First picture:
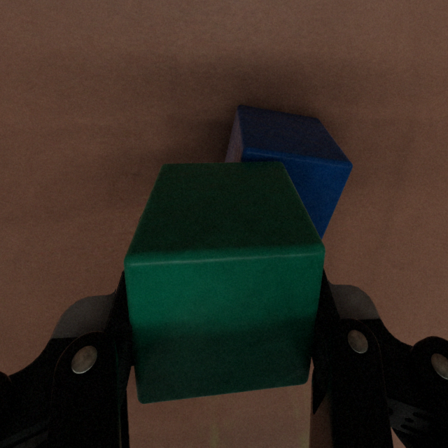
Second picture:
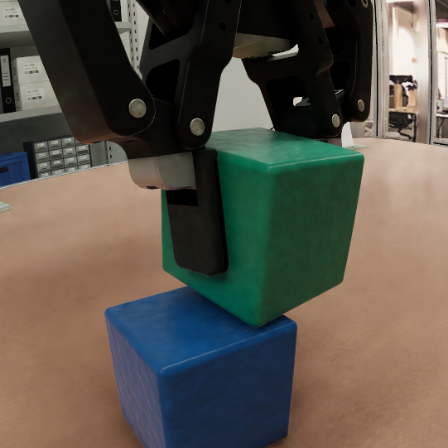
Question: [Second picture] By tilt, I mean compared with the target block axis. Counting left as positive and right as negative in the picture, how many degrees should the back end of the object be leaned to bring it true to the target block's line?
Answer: 4°

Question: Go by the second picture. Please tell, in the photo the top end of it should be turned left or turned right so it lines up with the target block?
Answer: left

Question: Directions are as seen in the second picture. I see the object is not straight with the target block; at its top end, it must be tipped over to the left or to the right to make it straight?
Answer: It must be tipped to the left.

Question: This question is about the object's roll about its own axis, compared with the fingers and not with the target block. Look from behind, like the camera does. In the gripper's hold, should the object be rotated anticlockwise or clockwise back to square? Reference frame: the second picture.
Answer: It should be rotated clockwise by 3 degrees.

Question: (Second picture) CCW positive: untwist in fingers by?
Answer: -3°

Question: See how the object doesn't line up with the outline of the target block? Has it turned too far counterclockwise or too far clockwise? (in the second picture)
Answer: counterclockwise

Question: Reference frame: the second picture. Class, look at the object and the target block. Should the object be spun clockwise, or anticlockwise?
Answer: clockwise

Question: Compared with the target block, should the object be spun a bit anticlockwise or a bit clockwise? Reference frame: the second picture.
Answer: clockwise

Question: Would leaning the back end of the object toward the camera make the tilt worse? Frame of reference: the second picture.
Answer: Yes

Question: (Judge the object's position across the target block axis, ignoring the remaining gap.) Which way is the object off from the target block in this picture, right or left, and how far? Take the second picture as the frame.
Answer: Right, 20.6 mm

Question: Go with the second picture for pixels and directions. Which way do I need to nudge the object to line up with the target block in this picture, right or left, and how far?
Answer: Left, 20.6 mm

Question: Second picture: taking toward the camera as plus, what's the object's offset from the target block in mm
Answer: -20.3 mm

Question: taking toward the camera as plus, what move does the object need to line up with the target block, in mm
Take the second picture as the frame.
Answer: +20.3 mm
